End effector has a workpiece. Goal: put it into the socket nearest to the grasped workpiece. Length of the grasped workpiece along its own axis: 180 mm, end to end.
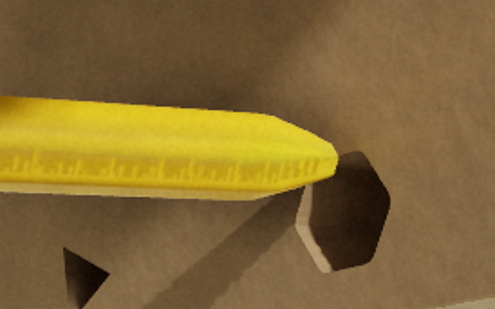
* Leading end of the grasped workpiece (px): (328, 161)
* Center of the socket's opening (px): (341, 212)
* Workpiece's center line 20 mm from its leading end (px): (147, 152)

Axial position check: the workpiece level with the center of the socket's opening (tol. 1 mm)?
Yes
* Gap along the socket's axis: 1 mm
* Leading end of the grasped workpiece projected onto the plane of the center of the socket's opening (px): (335, 162)

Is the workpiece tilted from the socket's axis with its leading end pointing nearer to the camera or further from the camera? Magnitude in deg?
6° nearer

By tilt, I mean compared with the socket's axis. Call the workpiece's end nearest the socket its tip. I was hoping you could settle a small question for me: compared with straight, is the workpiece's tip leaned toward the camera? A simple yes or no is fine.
Yes

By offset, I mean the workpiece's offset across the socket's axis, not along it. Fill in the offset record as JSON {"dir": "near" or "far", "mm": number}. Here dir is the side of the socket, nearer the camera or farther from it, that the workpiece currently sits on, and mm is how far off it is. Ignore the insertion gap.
{"dir": "far", "mm": 1}

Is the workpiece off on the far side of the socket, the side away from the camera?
Yes

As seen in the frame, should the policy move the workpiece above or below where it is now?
Below
